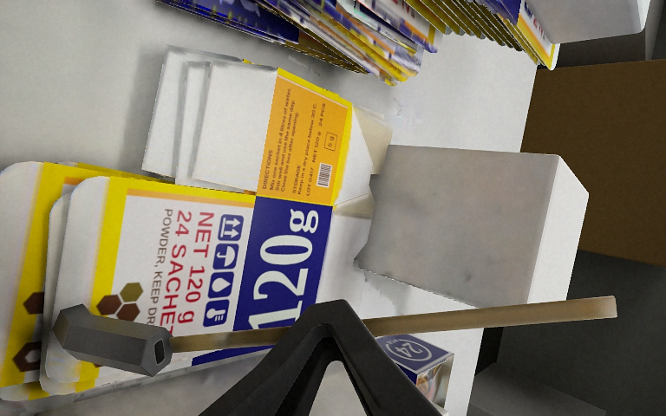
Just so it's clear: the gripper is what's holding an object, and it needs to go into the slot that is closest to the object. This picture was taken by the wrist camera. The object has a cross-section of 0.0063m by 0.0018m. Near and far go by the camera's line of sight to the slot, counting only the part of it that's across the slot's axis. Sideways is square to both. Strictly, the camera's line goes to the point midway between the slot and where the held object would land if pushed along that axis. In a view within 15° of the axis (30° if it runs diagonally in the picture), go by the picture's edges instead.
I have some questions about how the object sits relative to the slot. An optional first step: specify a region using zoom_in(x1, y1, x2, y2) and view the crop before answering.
zoom_in(120, 290, 220, 390)
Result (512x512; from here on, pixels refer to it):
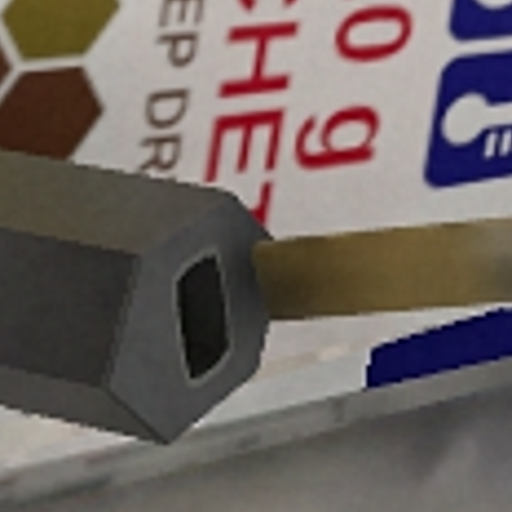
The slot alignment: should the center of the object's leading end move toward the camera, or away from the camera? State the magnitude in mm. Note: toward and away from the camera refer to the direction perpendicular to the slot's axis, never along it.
toward, 3 mm
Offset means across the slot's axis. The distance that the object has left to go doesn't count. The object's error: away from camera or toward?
Away from the camera.
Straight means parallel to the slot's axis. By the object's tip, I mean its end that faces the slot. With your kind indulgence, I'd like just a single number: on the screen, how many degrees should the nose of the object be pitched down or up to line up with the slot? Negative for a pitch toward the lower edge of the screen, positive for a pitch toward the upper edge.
+12°
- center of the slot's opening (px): (203, 316)
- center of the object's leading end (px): (268, 281)
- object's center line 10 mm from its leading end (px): (381, 271)
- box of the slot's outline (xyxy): [177, 255, 228, 378]
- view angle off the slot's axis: 50 degrees
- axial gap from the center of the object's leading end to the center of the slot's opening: 2 mm
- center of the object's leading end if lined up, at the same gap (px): (227, 321)
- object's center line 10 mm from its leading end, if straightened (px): (376, 302)
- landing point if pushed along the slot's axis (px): (244, 276)
